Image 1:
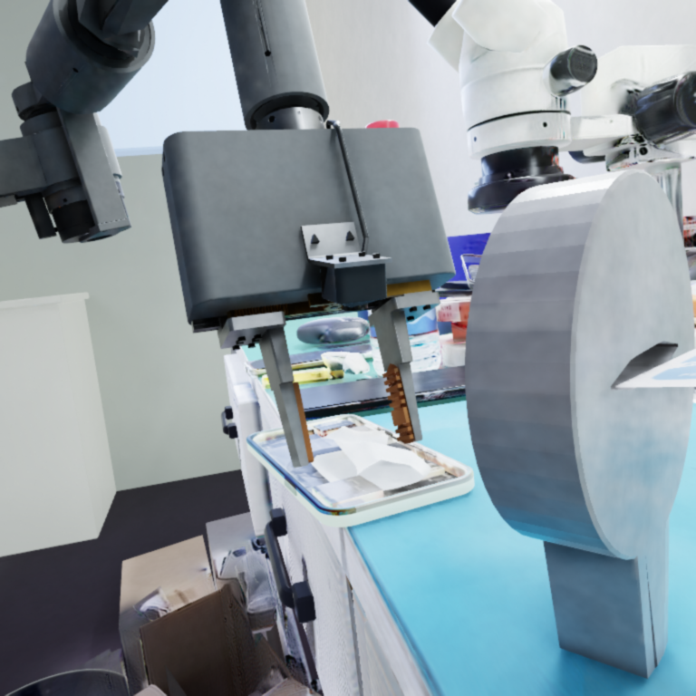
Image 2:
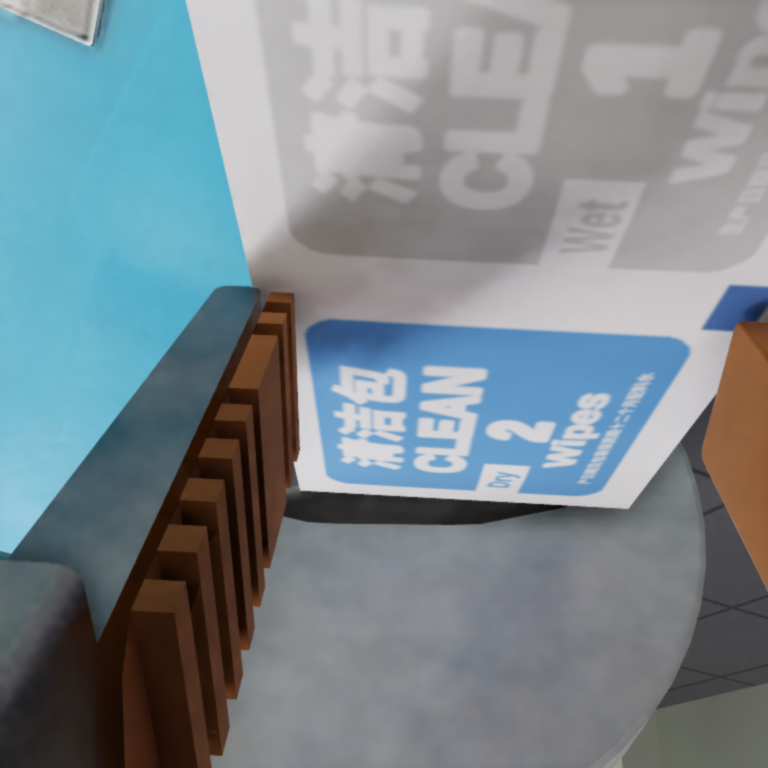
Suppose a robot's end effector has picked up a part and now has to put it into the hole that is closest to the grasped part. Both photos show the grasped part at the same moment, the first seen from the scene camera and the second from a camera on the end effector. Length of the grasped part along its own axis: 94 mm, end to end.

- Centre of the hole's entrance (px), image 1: (648, 363)
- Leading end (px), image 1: (664, 363)
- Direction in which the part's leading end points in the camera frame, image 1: [-0.65, 0.06, 0.76]
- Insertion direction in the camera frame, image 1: [-0.74, -0.01, 0.67]
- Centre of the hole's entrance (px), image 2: (394, 502)
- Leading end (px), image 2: (463, 498)
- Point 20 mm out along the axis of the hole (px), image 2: (378, 431)
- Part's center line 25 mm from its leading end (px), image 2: (484, 415)
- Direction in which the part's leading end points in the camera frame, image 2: [0.00, 0.49, 0.87]
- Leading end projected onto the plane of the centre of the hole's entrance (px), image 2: (464, 517)
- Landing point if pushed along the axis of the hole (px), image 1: (634, 362)
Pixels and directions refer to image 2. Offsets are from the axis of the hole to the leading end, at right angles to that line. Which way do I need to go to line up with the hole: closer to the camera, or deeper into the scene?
Deeper into the scene.
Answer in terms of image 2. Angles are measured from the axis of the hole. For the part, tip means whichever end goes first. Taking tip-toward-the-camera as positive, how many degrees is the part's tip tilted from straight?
-6.3 degrees
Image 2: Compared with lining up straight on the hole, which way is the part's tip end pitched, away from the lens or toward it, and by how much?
Away from the lens, 6.3°
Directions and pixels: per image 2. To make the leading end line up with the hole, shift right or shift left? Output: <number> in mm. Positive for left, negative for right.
10
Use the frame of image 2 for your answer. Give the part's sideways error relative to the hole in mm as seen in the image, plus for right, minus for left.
+10 mm
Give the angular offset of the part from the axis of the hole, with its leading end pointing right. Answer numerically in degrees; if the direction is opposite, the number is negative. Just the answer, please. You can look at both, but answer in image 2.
-5.8
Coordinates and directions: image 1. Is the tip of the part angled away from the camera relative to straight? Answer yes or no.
yes
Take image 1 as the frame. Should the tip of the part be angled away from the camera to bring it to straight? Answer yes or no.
no
